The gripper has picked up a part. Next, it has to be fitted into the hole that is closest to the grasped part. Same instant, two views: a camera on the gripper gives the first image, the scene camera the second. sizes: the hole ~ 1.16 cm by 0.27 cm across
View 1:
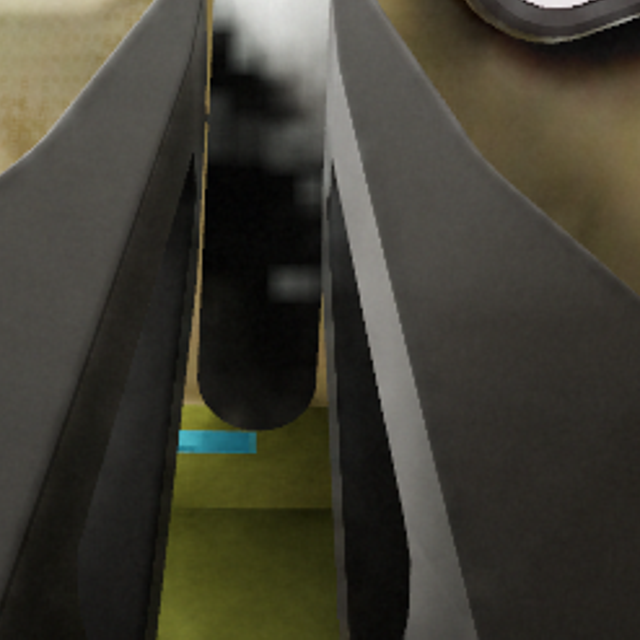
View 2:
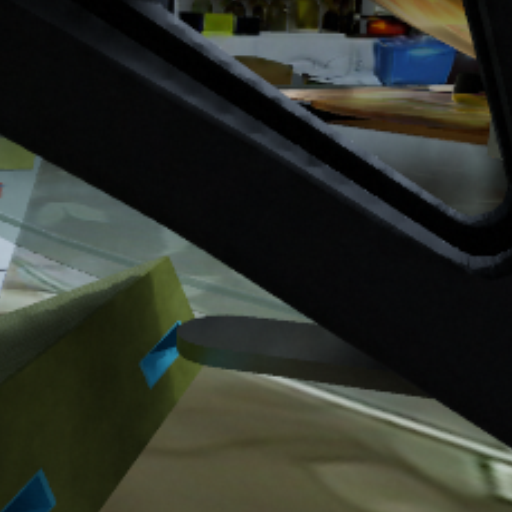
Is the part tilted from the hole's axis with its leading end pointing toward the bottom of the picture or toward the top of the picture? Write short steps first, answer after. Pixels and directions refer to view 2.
Leading end at (180, 333)
10 mm back along its center line: (279, 346)
If it were straight, that would be at (271, 305)
The difference has a component of 41.7 px toward the bottom of the picture
At about 10.93 px/mm, that's 41.7 / 10.93 = 3.8 mm
Its rear end leans asin(3.8 / 10) = 22° that way, so its leading end points toward the top of the picture
So: Up

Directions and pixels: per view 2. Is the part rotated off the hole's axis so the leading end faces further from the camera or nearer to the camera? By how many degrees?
5° nearer

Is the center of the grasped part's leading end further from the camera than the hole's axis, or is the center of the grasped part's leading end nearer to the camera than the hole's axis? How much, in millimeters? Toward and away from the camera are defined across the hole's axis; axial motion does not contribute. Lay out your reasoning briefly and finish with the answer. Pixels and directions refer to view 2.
View 2: leading end at (180, 333), hole at (165, 351)
View 1: leading end at (255, 427), hole at (187, 441)
Let g be the gap along the axis, d the offset away from view 2's camera, and s the offset downward in view 2
s ≈ -1.4 mm
In view 2 it looks 1.9 mm out along the axis: 0.89 g + 0.45 d = 1.9
In view 1 it looks 6.1 mm across the axis (right is positive): -0.95 d + 0.31 s = 6.1
Solving: g = 5.6 mm, d = -6.9 mm
So: 6.9 mm nearer

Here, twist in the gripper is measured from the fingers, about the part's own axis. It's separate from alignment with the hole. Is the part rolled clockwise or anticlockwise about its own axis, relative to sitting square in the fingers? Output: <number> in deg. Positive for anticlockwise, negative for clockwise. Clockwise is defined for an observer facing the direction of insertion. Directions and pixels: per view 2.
-3
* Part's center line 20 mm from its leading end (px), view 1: (264, 223)
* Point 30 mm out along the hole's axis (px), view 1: (183, 199)
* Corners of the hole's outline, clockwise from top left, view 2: (178, 322), (186, 343), (151, 385), (141, 361)
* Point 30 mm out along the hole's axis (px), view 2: (438, 270)
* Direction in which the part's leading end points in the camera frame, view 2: [-0.92, -0.03, 0.40]
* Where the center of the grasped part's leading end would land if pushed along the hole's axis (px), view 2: (133, 347)
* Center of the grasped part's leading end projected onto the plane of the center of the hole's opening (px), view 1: (254, 466)

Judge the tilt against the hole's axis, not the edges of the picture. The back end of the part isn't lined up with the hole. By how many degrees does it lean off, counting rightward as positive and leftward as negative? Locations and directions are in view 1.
+2°

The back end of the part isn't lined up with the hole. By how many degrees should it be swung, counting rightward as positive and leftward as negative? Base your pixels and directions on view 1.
-2°
